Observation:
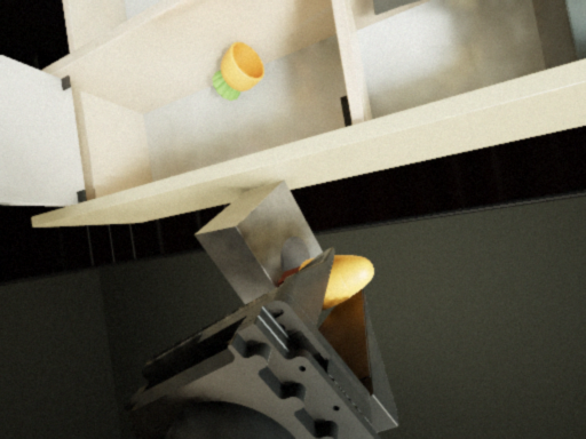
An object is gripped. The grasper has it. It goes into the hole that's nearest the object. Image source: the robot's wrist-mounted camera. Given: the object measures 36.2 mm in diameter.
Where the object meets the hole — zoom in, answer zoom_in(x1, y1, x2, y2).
zoom_in(200, 190, 410, 400)
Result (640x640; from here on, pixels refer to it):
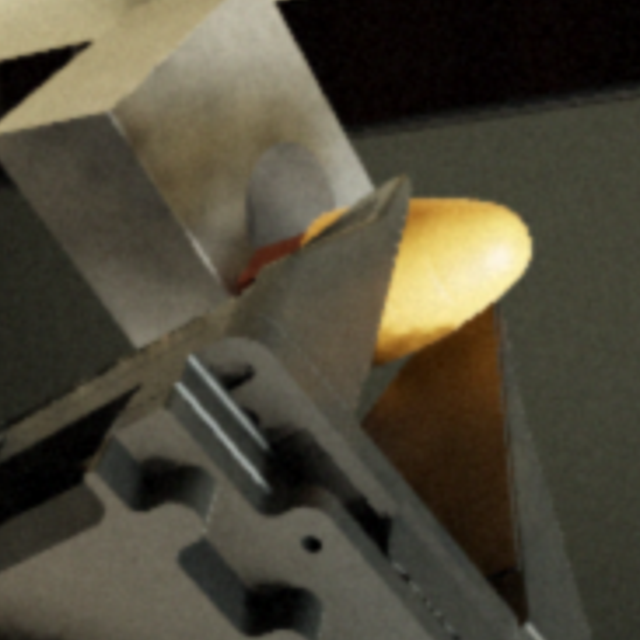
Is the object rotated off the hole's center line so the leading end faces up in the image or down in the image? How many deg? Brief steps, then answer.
Leading end at (281, 308)
50 mm back along its center line: (444, 257)
If it were straight, that would be at (462, 312)
The difference has a component of 55.7 px up in the image
At about 4.81 px/mm, that's 55.7 / 4.81 = 11.6 mm
Its back end leans asin(11.6 / 50) = 13° that way, so its leading end points down in the image
Final answer: 13 deg down
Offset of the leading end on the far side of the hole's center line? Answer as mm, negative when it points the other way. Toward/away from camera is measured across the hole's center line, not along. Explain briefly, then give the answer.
Leading end at (281, 308), hole at (293, 211)
Gap along the axis ≈ 10.3 mm
Pushed straight in, it lands at (250, 308)
Its miss has a component of 45.2 px towards the camera
Scale that way ≈ 2.44 px/mm
Offset = 45.2 / 2.44 = 18.5 mm
Final answer: -18.5
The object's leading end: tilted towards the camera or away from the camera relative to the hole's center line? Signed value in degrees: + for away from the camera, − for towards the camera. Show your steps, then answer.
If it were straight, the object would be seen about 50° from end-on
It's seen about 46° from end-on
Its back end leans 50 - 46 = 4° towards the camera, so its leading end points away from the camera
Final answer: 4
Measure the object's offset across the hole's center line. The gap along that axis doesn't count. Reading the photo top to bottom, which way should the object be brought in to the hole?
Toward the top
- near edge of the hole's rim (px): (245, 210)
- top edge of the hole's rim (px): (291, 141)
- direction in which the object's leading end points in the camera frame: [-0.69, 0.38, 0.61]
